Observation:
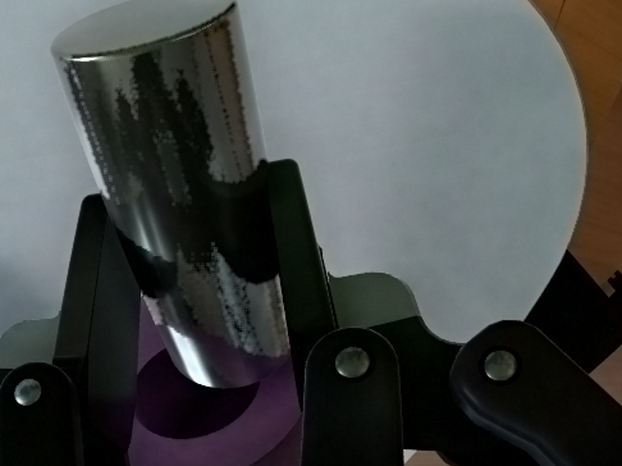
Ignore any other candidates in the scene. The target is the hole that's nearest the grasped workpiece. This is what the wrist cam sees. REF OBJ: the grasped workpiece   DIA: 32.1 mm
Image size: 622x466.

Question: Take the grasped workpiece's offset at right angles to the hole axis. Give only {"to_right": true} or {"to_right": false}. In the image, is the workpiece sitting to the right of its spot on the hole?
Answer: {"to_right": true}
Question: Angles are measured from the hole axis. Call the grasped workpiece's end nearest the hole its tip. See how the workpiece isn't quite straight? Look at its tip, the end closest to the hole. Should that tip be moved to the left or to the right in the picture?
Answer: Right
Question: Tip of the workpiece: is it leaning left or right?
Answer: Left.
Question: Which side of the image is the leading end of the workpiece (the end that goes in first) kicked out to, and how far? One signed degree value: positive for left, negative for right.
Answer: 3°
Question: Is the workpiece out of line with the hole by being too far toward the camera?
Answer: No
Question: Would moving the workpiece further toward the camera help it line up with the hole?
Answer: Yes
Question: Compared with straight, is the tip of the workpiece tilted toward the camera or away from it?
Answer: The tip is tilted 7° away from the camera.
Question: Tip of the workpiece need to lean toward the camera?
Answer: Yes
